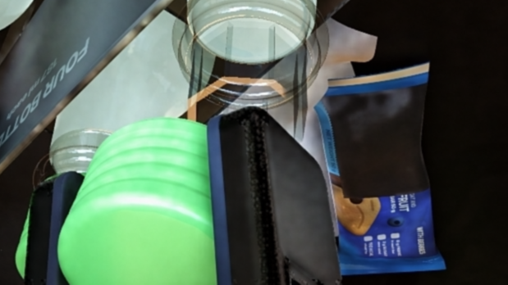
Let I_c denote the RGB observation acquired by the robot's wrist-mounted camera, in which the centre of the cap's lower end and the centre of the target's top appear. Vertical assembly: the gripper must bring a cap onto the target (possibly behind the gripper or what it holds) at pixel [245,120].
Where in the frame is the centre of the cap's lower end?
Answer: (177, 186)
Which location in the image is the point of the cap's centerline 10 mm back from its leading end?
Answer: (163, 235)
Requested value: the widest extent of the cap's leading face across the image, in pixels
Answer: 180
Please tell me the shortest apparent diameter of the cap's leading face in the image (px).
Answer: 135
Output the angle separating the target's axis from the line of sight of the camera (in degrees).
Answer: 46
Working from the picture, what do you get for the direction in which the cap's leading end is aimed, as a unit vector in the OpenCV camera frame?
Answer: [0.25, -0.50, 0.83]
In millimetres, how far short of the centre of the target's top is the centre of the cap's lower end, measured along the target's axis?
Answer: 19.1 mm
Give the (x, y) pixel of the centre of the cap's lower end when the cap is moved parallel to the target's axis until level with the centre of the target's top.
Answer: (189, 94)
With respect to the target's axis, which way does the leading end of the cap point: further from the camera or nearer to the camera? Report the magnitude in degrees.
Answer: 10° further
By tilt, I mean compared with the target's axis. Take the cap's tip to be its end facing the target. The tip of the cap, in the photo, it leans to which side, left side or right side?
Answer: right
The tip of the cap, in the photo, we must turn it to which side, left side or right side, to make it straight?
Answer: left
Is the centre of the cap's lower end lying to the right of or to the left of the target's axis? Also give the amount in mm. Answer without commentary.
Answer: 9.3 mm left
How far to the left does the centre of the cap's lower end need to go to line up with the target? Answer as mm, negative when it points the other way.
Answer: -9.3
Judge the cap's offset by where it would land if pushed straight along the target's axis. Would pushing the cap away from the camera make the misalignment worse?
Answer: No
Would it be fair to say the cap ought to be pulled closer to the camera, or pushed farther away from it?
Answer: pushed
